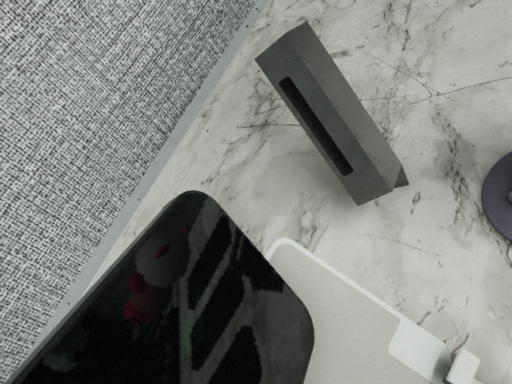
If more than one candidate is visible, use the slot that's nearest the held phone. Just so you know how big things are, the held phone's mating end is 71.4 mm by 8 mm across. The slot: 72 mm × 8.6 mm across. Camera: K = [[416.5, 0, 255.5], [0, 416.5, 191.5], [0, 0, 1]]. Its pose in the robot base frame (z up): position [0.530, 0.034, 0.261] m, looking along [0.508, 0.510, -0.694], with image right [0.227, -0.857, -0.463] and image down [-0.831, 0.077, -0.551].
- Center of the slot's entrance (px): (316, 127)
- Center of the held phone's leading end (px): (255, 256)
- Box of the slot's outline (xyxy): [279, 76, 352, 175]
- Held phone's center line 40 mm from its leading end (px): (207, 350)
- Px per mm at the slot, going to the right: 1.6
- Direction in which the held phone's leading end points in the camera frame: [0.34, -0.53, 0.77]
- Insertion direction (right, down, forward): [0.41, -0.49, 0.77]
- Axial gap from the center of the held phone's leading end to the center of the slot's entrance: 130.4 mm
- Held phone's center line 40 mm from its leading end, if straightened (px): (196, 343)
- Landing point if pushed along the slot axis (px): (346, 122)
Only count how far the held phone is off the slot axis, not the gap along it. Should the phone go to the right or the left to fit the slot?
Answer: It should go to the left.
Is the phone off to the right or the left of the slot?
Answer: It's off to the right.
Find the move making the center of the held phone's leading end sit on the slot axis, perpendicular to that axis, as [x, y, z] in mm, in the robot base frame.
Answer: [-0.1, 18.9, -0.2]
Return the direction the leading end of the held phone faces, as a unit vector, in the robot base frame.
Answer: [0.91, 0.06, -0.40]
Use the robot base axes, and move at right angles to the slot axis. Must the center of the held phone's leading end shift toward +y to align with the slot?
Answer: Yes
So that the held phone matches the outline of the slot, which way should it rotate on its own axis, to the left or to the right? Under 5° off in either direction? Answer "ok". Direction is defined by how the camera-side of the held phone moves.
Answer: ok
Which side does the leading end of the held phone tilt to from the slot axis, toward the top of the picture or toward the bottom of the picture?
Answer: Up
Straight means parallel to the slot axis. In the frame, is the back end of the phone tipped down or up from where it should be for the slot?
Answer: down
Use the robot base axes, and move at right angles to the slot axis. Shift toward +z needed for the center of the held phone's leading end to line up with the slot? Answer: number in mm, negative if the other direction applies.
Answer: -0.2
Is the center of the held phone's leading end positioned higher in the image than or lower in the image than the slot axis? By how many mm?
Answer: Higher, 6.6 mm
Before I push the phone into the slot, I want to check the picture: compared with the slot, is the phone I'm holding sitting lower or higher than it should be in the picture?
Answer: higher
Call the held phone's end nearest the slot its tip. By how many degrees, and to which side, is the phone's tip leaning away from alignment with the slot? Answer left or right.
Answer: 5 degrees, left
